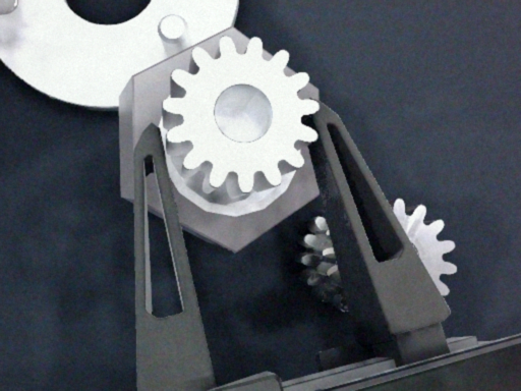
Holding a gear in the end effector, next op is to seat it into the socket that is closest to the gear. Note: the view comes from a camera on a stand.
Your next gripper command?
Tilt the gear's back end 8° toward the bottom of the picture and 10° further from the camera, pivoting on its leading end. Move the gear 3.1 mm toward the bottom of the picture and 5.6 mm further from the camera. Then guide it straight in.
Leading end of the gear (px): [230, 131]
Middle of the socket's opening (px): [234, 140]
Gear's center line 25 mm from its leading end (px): [243, 113]
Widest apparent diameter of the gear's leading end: 134 px
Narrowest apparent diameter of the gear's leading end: 129 px
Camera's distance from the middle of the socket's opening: 16.3 cm
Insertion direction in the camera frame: [-0.39, -0.02, 0.92]
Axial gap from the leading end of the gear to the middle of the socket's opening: 14.2 mm
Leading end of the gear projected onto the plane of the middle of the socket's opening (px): [217, 135]
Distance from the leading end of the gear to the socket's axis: 6.4 mm
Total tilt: 12°
